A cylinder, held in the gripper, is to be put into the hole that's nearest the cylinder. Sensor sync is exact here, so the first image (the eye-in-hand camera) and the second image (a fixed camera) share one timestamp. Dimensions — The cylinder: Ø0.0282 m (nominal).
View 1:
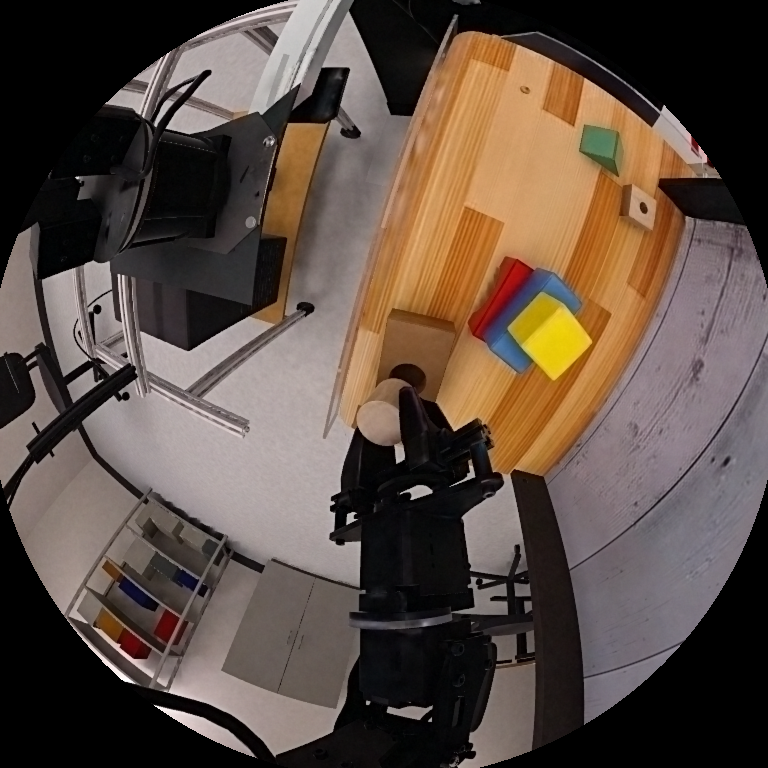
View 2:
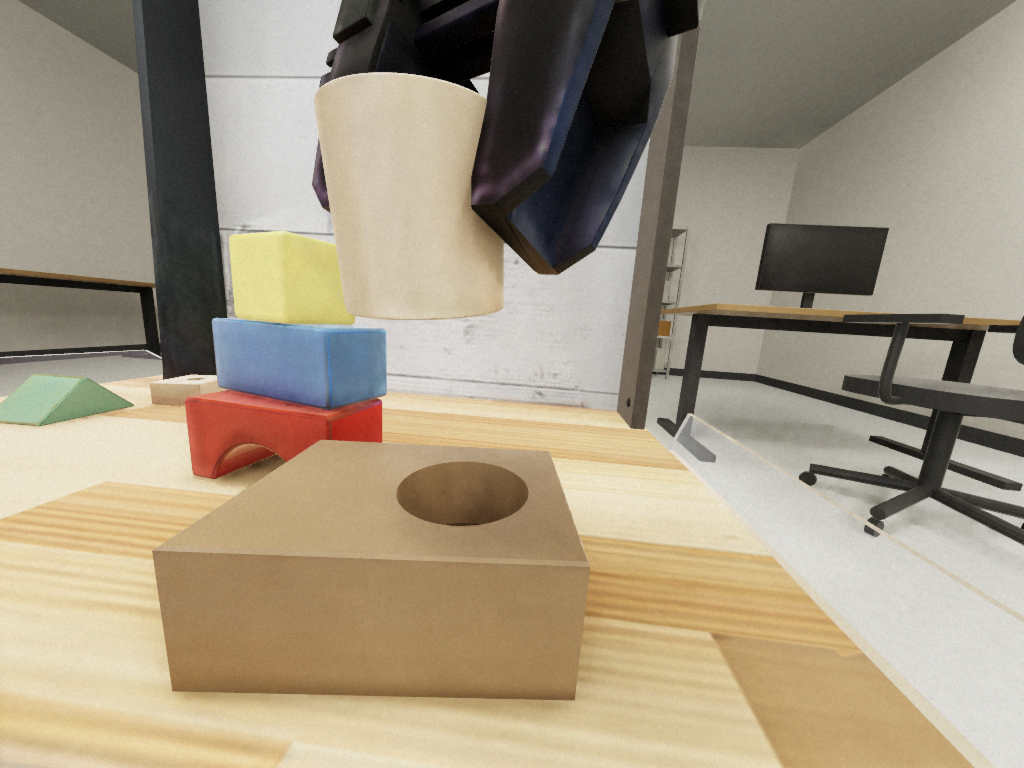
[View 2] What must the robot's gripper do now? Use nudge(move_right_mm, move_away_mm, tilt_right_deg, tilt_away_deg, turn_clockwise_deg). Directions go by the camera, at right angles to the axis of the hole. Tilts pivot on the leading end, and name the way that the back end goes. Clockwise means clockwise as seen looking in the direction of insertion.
nudge(8.2, 4.1, 5, 9, 0)
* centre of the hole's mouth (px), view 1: [407, 380]
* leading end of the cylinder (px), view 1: [396, 399]
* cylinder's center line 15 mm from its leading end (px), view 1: [389, 411]
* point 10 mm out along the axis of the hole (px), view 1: [406, 387]
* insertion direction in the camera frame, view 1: [0.16, -0.50, 0.85]
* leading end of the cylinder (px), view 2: [428, 308]
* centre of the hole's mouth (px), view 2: [464, 487]
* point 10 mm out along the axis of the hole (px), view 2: [465, 445]
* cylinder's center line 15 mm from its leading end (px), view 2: [422, 220]
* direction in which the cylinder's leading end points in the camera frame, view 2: [-0.01, 0.94, 0.34]
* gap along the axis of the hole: 38.7 mm
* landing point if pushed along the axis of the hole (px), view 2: [425, 498]
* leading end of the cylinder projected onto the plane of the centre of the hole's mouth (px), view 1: [402, 370]
